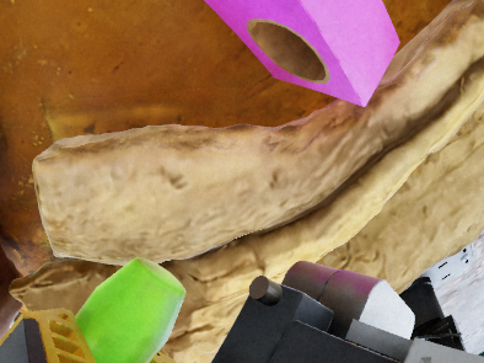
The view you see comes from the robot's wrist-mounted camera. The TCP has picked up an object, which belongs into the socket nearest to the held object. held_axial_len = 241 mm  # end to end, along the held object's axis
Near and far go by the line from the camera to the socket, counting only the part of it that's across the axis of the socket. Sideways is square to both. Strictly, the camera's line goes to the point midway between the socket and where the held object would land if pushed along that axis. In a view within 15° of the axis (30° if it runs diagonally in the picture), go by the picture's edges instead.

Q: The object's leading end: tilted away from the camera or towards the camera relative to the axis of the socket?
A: away
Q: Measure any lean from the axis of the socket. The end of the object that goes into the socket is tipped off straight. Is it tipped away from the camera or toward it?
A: away
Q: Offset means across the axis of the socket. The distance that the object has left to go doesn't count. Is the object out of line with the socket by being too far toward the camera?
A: Yes
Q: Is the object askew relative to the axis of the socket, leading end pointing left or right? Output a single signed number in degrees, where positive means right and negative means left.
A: -5.2
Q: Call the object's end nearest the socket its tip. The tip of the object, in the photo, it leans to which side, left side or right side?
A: left
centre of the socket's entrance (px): (287, 51)
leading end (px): (162, 272)
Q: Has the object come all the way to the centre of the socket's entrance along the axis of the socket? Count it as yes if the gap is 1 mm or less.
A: no
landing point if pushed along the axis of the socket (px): (322, 57)
